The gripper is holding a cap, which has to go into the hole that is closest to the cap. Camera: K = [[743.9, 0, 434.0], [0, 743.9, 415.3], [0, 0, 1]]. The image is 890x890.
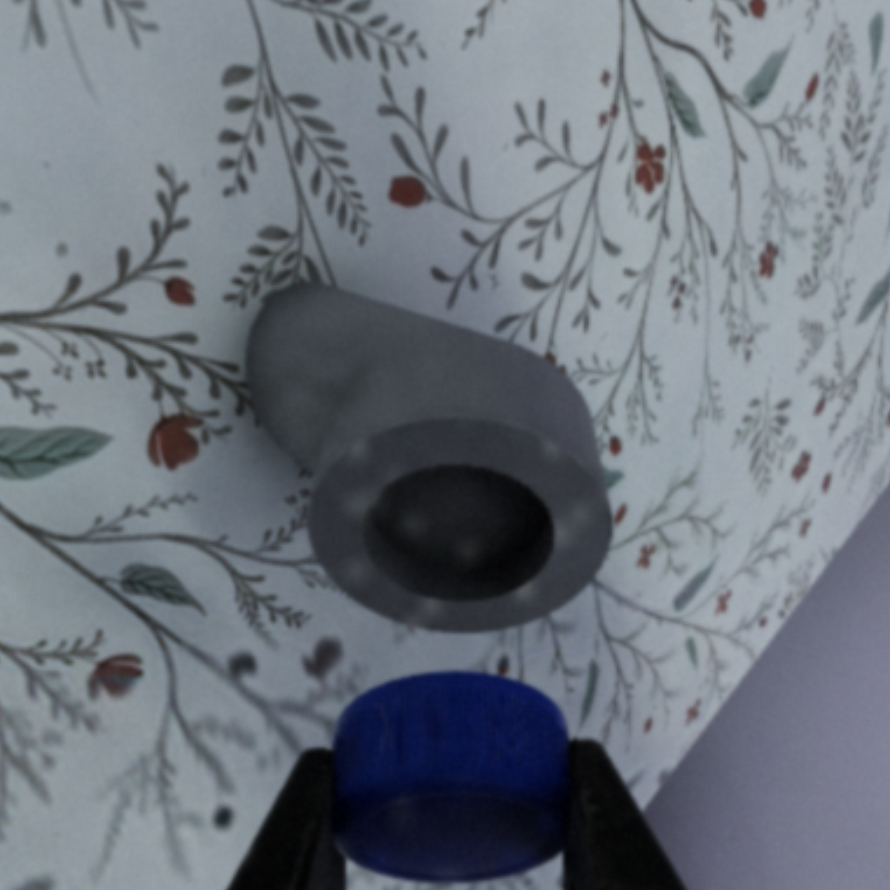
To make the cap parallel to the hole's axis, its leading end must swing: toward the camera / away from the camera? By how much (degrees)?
Away, 2 degrees
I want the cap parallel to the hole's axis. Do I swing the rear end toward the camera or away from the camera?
Toward
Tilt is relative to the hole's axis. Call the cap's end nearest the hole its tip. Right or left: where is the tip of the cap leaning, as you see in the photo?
left
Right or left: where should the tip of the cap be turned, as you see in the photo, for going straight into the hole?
right
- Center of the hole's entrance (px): (457, 538)
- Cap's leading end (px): (450, 736)
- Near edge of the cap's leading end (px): (453, 670)
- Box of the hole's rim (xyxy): [362, 464, 554, 601]
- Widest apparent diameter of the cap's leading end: 233 px
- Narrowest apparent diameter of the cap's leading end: 119 px
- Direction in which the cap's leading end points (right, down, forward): [-0.01, -0.63, 0.78]
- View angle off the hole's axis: 46 degrees
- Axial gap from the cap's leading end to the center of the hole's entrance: 35 mm
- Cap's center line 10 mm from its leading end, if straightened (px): (447, 815)
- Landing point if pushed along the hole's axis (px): (457, 540)
